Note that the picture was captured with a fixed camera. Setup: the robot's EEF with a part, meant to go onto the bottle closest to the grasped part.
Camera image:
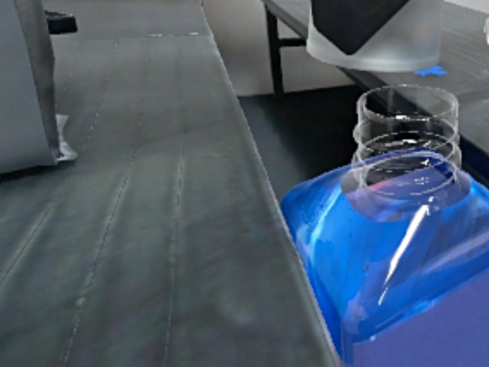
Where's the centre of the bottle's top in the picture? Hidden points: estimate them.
[409, 99]

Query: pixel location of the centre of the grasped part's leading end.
[376, 54]

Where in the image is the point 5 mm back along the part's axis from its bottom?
[377, 39]

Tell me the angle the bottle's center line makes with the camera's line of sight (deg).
69°

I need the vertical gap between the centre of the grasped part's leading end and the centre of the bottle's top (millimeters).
15.2 mm

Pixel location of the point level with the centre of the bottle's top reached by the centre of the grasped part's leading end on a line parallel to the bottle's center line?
[377, 97]

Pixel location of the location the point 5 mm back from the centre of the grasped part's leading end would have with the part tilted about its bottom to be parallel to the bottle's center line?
[376, 39]
